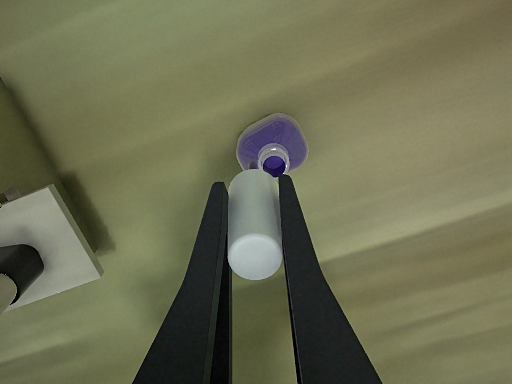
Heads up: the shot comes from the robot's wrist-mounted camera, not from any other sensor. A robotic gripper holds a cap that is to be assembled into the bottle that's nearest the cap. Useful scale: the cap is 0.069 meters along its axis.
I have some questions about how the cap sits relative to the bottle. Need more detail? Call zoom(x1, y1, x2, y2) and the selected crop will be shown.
zoom(190, 100, 310, 220)
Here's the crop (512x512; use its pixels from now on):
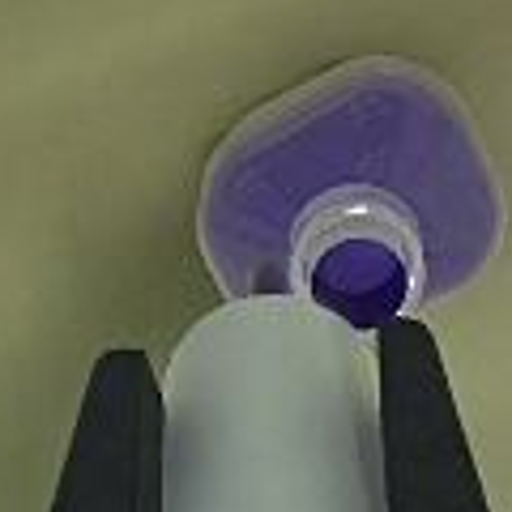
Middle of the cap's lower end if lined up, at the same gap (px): [360, 293]
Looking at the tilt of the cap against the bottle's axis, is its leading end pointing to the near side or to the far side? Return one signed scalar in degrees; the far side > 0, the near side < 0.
-4.7
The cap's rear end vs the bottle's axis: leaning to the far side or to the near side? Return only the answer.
Far side
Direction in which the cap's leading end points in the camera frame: [-0.01, -0.41, 0.91]
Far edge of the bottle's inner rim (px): [361, 330]
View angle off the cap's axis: 20.7°
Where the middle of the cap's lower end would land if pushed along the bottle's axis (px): [270, 263]
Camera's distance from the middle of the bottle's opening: 17.5 cm
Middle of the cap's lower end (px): [270, 271]
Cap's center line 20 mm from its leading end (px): [271, 355]
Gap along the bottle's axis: 2.6 mm
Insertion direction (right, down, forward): [0.00, -0.34, 0.94]
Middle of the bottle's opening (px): [359, 285]
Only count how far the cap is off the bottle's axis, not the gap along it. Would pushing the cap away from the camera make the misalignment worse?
No
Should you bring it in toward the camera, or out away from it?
Out away from it
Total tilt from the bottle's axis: 4.7°
